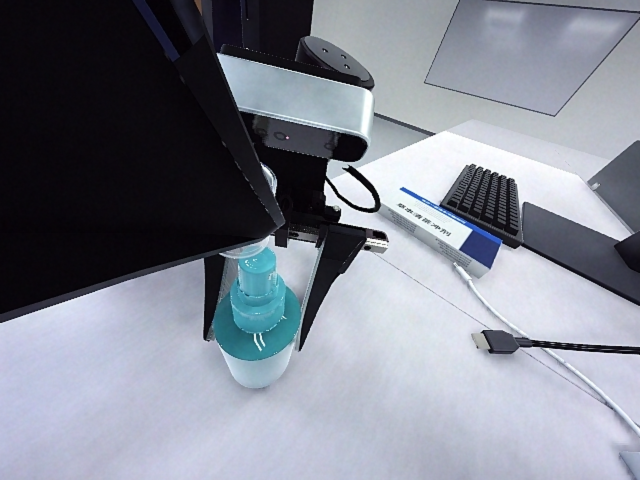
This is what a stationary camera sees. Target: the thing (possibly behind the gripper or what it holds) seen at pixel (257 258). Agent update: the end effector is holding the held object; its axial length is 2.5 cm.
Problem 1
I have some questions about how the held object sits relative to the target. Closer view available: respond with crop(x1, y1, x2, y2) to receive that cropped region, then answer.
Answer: crop(190, 190, 310, 310)
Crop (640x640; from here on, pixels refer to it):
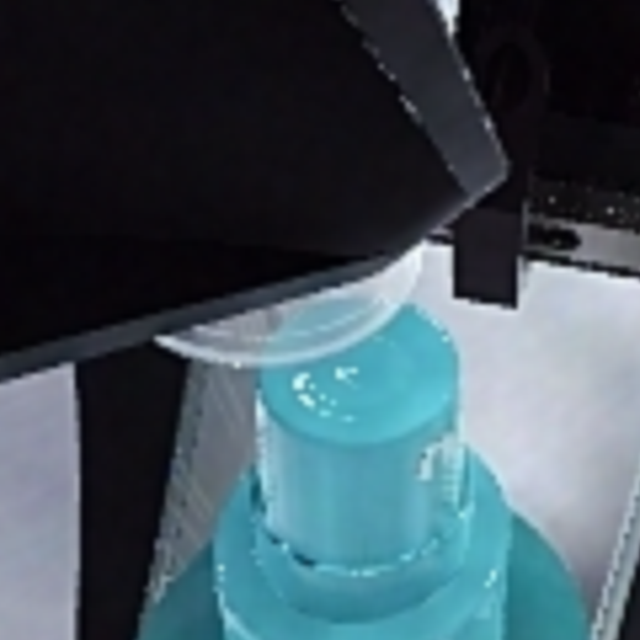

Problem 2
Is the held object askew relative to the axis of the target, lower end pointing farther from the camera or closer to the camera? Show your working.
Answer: Lower end at (264, 239)
10 mm back along its center line: (266, 132)
If it were straight, that would be at (248, 118)
The difference has a component of 12.9 px closer to the camera
At about 10.05 px/mm, that's 12.9 / 10.05 = 1.3 mm
Its upper end leans asin(1.3 / 10) = 7° that way, so its lower end points farther from the camera
Answer: Farther

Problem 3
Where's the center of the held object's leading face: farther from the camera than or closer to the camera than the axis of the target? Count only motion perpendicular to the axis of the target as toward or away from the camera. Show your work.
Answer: Lower end at (264, 239), target at (360, 363)
Gap along the axis ≈ 10.4 mm
Pushed straight on, it lands at (278, 342)
Its miss has a component of 30.0 px farther from the camera
Scale that way ≈ 10.17 px/mm
Offset = 30.0 / 10.17 = 2.9 mm
Answer: Farther

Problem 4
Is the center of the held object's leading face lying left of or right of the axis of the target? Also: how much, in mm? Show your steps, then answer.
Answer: Lower end at (264, 239), target at (360, 363)
Gap along the axis ≈ 10.4 mm
Pushed straight on, it lands at (278, 342)
Its miss has a component of 79.8 px left
Scale that way ≈ 14.39 px/mm
Offset = 79.8 / 14.39 = 5.5 mm
Answer: Left, 5.5 mm

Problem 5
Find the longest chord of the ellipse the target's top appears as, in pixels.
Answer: 205 px

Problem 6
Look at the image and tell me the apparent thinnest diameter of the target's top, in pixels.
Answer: 150 px

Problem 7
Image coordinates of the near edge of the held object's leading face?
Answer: (270, 366)

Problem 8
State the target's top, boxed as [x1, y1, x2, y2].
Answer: [255, 292, 460, 443]

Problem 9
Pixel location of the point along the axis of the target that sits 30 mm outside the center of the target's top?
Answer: (340, 4)

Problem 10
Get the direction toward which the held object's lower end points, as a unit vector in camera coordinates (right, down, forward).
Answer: [-0.31, 0.62, 0.72]

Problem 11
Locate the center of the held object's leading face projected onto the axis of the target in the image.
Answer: (354, 262)

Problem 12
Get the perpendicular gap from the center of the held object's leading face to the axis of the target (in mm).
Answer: 6.3 mm
